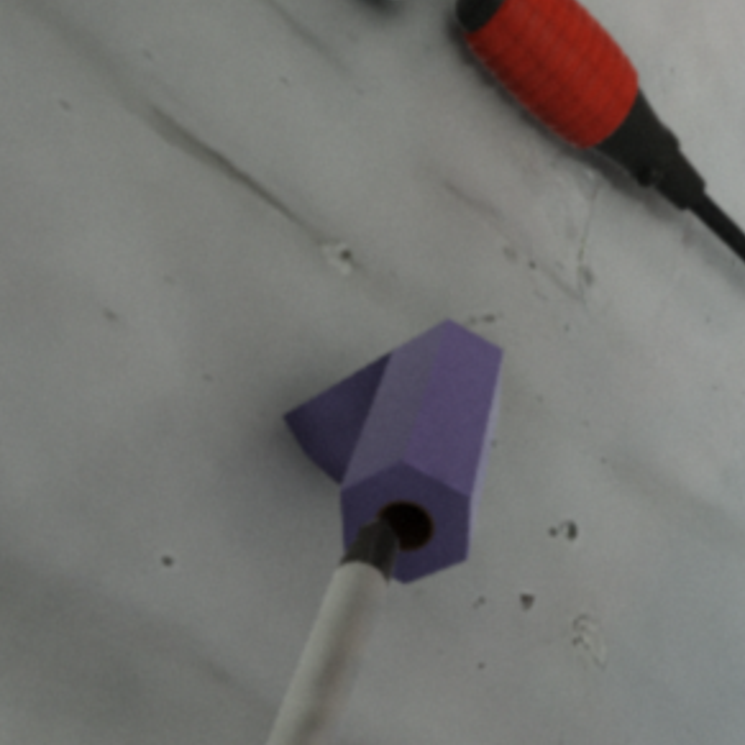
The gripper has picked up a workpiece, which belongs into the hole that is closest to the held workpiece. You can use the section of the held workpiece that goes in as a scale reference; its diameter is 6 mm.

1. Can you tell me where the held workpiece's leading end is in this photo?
(382, 521)
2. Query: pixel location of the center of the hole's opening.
(404, 526)
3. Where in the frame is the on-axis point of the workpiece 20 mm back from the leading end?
(342, 632)
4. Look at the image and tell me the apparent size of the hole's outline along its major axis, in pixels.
55 px
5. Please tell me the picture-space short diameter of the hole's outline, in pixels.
45 px
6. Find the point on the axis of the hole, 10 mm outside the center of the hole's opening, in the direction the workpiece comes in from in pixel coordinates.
(389, 577)
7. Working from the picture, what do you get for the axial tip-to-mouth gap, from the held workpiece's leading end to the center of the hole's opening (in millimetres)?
4.5 mm
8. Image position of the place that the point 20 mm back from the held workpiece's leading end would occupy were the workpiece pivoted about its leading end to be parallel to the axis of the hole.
(346, 634)
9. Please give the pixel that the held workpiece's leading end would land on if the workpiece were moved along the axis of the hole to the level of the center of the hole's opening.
(389, 498)
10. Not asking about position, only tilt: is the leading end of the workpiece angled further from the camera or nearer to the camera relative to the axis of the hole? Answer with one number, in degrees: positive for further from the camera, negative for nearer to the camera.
0
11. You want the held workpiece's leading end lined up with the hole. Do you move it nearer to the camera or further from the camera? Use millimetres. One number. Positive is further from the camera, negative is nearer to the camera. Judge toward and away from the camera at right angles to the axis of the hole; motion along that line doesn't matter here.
3.3
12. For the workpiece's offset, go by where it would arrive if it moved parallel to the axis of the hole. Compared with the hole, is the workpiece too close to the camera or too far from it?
Too close
